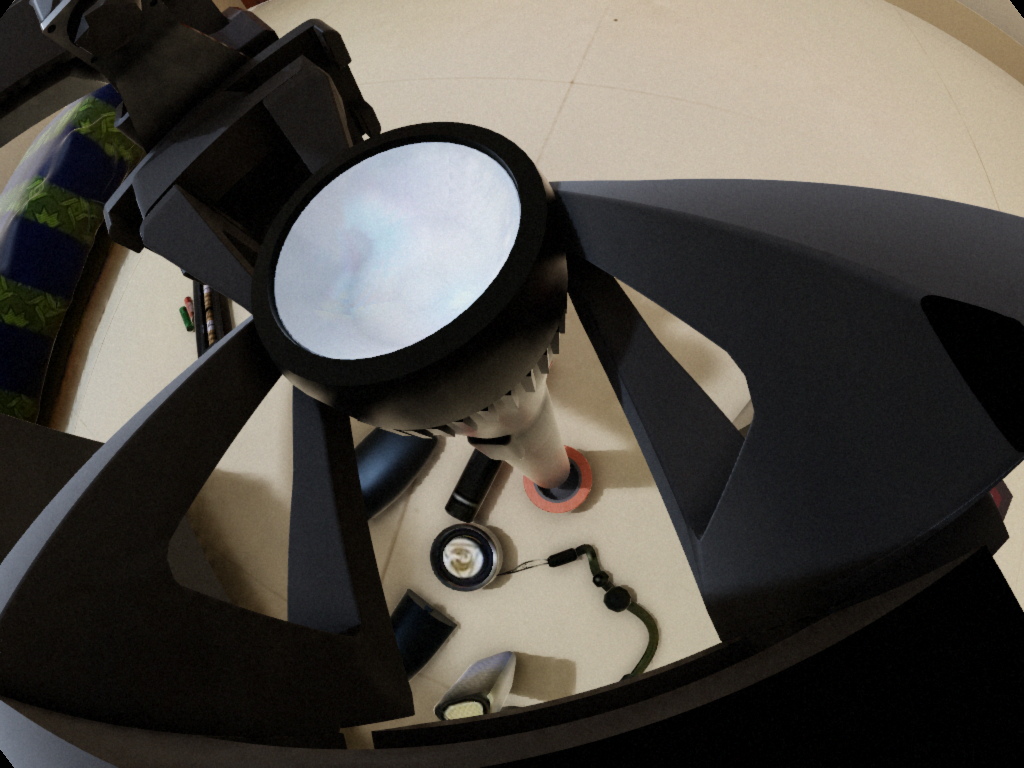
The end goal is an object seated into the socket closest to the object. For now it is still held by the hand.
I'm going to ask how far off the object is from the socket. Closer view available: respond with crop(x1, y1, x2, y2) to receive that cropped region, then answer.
crop(500, 410, 600, 510)
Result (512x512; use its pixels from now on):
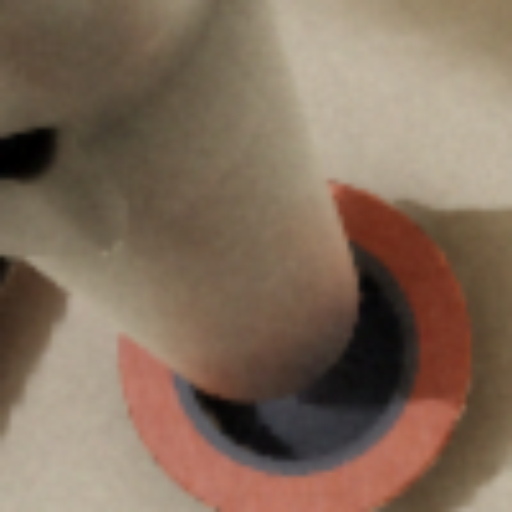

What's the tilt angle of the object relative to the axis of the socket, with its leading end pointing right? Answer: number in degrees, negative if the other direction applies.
0

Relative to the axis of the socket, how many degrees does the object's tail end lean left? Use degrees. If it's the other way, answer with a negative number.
0

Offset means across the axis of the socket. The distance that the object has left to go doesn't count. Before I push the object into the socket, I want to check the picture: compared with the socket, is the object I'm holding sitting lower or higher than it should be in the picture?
higher

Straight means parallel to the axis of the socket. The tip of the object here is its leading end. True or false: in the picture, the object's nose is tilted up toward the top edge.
False

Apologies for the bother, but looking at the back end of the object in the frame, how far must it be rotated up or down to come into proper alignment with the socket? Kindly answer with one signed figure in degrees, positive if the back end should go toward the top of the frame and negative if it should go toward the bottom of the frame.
-2°
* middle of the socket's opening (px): [293, 351]
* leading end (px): [253, 297]
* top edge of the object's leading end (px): [252, 193]
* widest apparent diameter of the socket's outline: 220 px
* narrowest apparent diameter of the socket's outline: 215 px
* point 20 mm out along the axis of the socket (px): [281, 341]
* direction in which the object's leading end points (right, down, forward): [0.17, 0.31, 0.94]

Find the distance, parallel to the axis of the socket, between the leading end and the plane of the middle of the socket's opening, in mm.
Hard to tell when looking along the axis: roughly 0 to 28 mm. A side view would settle it.
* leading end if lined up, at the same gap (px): [291, 349]
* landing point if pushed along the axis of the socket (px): [256, 300]
